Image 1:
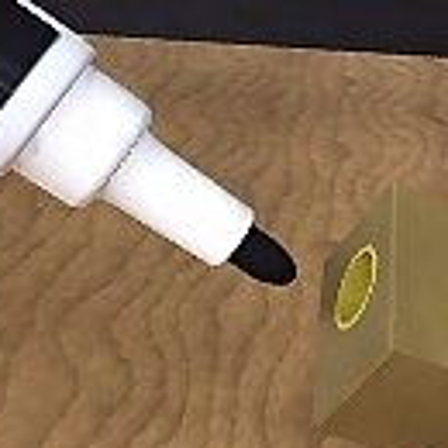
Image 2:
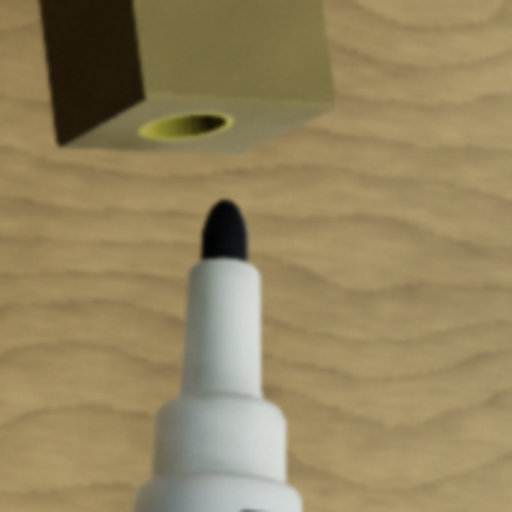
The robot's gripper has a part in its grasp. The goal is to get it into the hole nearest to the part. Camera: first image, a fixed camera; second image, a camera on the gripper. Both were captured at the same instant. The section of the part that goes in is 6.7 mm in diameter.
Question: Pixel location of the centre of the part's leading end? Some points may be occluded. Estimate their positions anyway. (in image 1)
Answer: [294, 279]

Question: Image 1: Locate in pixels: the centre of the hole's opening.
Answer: [355, 287]

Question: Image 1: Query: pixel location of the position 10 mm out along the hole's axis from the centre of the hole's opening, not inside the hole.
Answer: [265, 256]

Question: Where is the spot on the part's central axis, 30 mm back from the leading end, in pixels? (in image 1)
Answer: [26, 98]

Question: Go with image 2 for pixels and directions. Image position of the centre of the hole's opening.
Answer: [186, 126]

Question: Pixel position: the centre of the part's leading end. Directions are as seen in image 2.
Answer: [225, 201]

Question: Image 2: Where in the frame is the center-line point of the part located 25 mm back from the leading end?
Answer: [218, 464]

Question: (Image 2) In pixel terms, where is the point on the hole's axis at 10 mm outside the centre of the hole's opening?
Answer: [200, 233]

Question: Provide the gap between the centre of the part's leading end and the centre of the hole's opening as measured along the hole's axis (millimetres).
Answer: 7.2 mm

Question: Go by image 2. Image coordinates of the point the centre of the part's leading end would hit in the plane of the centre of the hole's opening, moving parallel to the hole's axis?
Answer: [215, 124]

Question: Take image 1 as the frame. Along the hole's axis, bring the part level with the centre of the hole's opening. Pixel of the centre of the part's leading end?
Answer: [359, 301]

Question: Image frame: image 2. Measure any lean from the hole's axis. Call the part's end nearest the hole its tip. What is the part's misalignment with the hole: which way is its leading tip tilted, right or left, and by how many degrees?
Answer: Right, 8.5 degrees

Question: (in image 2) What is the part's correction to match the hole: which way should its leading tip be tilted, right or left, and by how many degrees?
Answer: Left, 8.5 degrees

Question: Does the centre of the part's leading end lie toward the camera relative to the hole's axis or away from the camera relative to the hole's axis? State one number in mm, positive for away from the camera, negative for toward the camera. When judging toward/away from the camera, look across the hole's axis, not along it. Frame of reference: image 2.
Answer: 0.5

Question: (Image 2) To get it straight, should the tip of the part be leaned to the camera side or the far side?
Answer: Lean it 13.2° to the camera side.

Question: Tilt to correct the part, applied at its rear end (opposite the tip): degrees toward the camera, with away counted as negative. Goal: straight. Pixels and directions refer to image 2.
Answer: -13.2°
